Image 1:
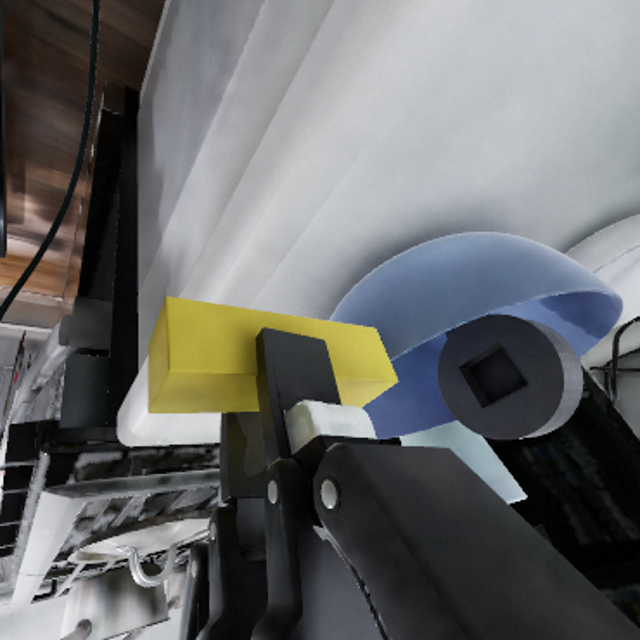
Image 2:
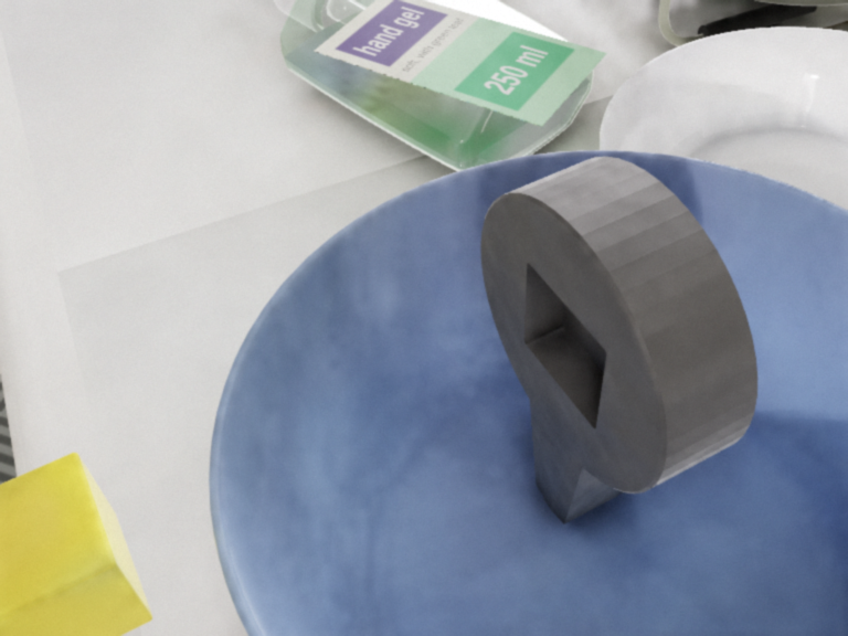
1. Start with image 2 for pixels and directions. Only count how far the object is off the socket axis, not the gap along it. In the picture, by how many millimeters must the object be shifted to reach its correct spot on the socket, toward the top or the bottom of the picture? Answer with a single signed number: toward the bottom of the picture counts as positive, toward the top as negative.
+4 mm

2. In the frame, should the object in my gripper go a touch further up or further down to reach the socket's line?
down
